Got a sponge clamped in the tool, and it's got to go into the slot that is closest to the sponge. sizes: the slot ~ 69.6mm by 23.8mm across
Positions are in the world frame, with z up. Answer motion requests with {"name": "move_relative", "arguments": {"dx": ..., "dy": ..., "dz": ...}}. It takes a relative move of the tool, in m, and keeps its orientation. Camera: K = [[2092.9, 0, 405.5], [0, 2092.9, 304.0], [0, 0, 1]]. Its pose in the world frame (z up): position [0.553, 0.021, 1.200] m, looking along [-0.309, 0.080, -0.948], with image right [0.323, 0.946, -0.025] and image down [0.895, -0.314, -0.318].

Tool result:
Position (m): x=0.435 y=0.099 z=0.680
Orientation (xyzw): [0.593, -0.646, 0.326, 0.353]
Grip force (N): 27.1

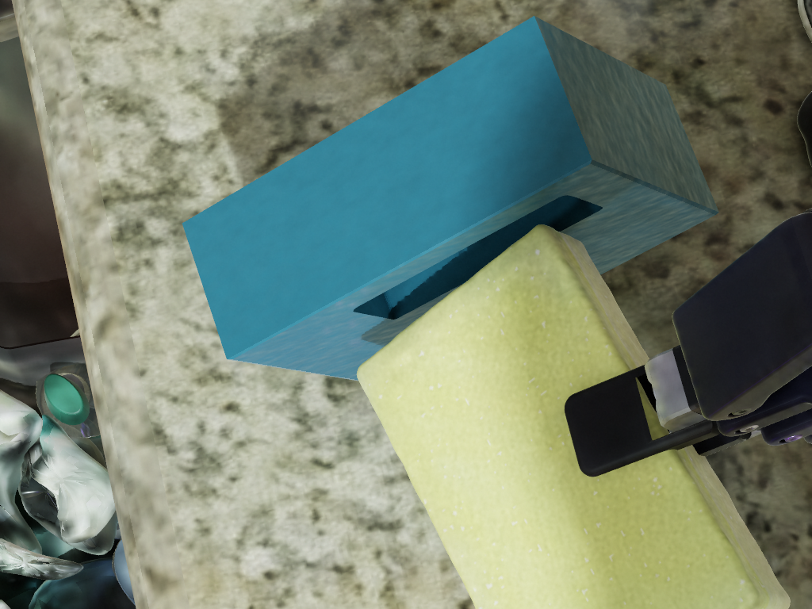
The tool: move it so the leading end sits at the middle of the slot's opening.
{"name": "move_relative", "arguments": {"dx": -0.007, "dy": 0.006, "dz": 0.008}}
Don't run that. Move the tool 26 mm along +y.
{"name": "move_relative", "arguments": {"dx": 0.000, "dy": 0.026, "dz": 0.000}}
